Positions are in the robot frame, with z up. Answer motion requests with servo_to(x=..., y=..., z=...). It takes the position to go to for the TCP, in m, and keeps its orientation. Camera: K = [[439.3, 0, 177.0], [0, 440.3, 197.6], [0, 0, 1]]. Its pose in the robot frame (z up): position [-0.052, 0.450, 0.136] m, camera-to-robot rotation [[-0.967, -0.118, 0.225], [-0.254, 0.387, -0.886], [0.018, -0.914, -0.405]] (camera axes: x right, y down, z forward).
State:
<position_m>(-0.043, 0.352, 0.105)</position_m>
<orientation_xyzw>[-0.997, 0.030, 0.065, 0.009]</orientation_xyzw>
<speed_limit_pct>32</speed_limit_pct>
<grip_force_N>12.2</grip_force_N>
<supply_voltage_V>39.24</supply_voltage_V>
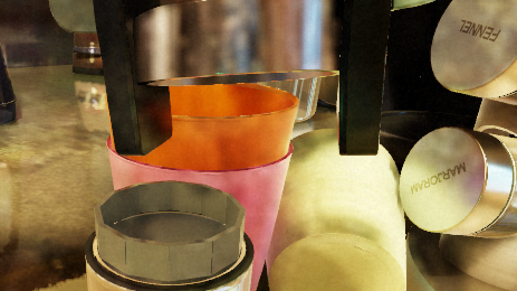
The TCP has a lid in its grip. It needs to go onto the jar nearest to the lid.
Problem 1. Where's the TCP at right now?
(-0.043, 0.352, 0.105)
